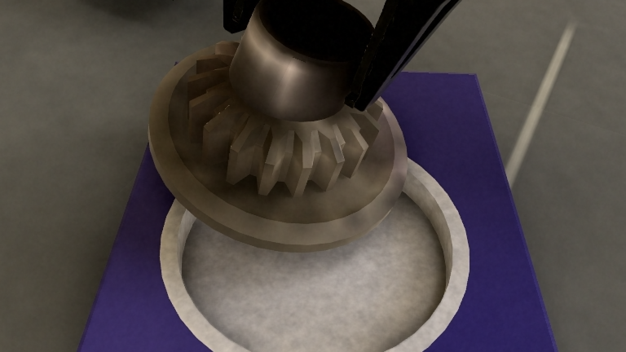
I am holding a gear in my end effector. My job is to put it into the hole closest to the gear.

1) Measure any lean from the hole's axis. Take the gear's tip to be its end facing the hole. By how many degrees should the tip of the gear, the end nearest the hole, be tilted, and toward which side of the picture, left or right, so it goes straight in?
13° to the right

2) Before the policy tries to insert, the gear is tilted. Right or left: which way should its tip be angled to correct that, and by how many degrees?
Right, 13 degrees

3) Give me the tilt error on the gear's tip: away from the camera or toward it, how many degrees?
Away from the camera, 5°

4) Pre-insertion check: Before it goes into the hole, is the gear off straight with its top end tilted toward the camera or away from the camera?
Its top end is tilted 5° toward the camera.

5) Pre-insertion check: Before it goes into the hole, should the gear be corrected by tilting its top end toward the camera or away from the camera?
Its top end should be tilted 5° away from the camera.

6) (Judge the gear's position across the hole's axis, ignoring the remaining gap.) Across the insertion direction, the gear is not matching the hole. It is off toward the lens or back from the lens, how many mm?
Back from the lens, 25.2 mm.

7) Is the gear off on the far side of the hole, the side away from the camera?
Yes

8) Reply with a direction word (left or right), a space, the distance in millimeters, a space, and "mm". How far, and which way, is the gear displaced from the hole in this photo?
left 11.0 mm

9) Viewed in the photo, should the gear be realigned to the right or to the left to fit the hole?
Right
